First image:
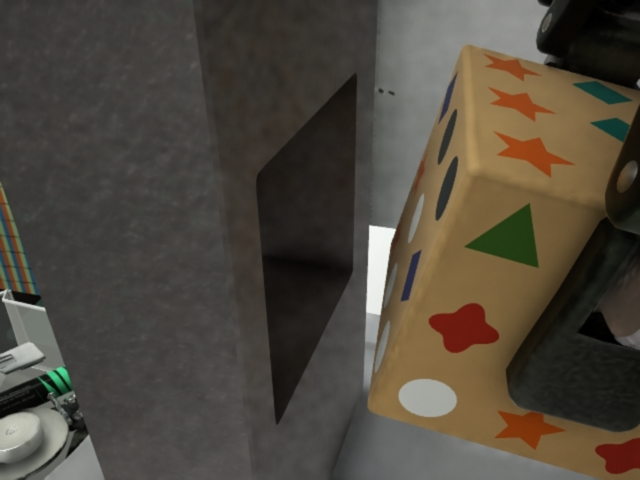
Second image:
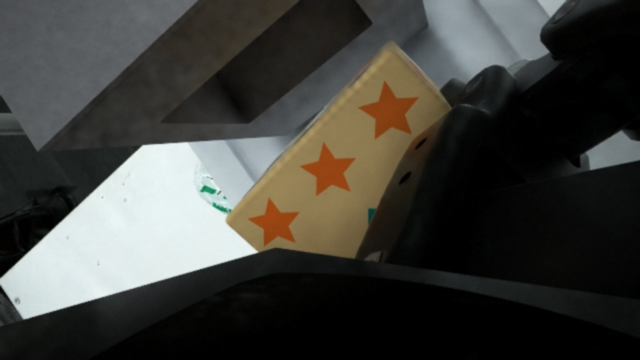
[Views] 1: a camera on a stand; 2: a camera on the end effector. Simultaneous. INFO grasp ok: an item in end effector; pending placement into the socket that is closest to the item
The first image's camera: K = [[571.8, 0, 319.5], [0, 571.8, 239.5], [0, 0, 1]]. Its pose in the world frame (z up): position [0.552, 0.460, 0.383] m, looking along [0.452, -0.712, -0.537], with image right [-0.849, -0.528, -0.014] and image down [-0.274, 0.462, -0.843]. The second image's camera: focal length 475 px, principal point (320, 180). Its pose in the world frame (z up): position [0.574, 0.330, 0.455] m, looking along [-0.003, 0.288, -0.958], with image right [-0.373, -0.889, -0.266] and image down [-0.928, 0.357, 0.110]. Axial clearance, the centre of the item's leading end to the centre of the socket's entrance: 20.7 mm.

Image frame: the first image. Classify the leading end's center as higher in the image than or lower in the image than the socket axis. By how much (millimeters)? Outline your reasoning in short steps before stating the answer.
Leading end at (415, 218), socket at (319, 238)
Gap along the axis ≈ 20.7 mm
Pushed straight in, it lands at (321, 204)
Its miss has a component of 34.6 px toward the top of the picture
Scale that way ≈ 4.55 px/mm
Offset = 34.6 / 4.55 = 7.6 mm
Answer: higher, 7.6 mm
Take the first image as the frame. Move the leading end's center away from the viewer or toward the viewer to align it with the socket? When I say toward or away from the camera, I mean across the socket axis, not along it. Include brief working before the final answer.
The first image: leading end at (415, 218), socket at (319, 238)
The second image: leading end at (316, 117), socket at (280, 66)
Let g be the gap along the axis, d the offset away from the first image's camera, and s the offset downward in the first image
s ≈ -7.6 mm
In the first image it looks 19.1 mm out along the axis: 0.96 g + 0.28 d + 0.01 s = 19.1
In the second image it looks 0.2 mm across the axis (right is positive): 0.94 d - 0.34 s = 0.2
Solving: g = 20.7 mm, d = -2.5 mm
Answer: away
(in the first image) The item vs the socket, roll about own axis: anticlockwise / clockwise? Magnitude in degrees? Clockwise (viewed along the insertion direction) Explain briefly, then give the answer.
Across its leading end, its midline runs from (379, 314) to (465, 89)
Matched to the socket, that would run from (378, 317) to (465, 87)
So it's rolled about 2° anticlockwise
Answer: anticlockwise, 2°
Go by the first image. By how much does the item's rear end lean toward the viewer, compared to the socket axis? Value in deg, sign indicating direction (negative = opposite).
-14
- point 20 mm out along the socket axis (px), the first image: (408, 253)
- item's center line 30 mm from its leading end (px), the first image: (556, 258)
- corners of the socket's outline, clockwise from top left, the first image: (357, 70), (352, 272), (276, 428), (255, 175)
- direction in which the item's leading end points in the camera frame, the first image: [-0.96, -0.27, 0.03]
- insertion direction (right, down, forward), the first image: [-0.95, -0.16, 0.28]
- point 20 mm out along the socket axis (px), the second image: (317, 120)
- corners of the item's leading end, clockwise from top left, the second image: (390, 38), (389, 46), (221, 221), (274, 158)
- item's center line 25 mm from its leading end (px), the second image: (378, 177)
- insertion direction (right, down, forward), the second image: [-0.57, -0.82, 0.06]
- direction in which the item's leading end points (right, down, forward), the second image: [-0.72, -0.68, -0.12]
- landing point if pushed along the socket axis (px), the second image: (276, 59)
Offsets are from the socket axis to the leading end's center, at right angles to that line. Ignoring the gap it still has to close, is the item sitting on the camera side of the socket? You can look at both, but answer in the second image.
Yes
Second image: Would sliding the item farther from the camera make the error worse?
No
